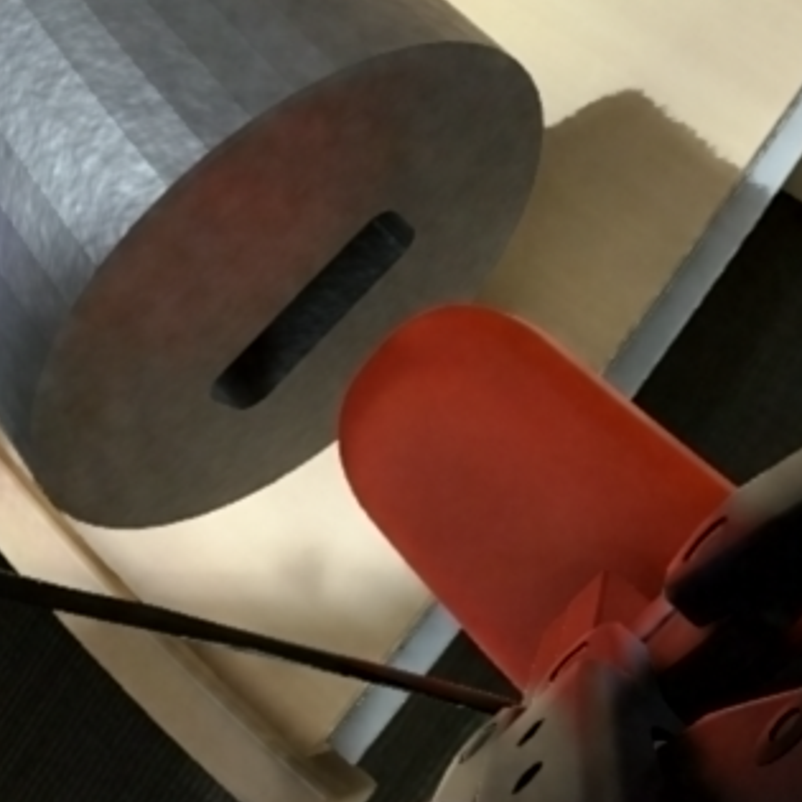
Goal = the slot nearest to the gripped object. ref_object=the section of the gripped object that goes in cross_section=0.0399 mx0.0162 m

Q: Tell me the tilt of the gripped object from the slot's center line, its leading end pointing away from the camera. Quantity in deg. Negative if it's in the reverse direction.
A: 1
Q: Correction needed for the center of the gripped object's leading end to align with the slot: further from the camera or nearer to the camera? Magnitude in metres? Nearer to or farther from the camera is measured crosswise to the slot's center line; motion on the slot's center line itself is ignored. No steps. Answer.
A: 0.0020 m nearer
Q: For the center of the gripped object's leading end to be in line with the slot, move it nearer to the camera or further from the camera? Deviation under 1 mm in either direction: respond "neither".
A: Nearer
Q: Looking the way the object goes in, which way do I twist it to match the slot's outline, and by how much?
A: Clockwise, 8°
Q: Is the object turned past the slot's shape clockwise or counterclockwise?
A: counterclockwise
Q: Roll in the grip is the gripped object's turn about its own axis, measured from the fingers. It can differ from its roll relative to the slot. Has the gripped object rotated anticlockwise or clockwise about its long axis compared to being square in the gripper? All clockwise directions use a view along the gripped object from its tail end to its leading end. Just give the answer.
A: Anticlockwise
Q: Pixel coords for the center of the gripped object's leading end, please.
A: [388, 354]
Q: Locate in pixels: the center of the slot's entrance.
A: [314, 313]
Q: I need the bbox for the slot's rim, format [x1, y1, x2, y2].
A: [211, 212, 414, 409]
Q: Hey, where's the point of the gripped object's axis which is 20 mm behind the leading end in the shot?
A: [477, 445]
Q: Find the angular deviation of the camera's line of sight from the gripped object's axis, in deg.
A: 67
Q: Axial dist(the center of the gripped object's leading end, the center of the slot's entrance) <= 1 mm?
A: No
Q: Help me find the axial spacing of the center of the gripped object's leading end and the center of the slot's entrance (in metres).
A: 0.0127
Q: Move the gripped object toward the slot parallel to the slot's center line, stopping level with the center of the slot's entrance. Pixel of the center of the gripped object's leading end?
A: [336, 300]
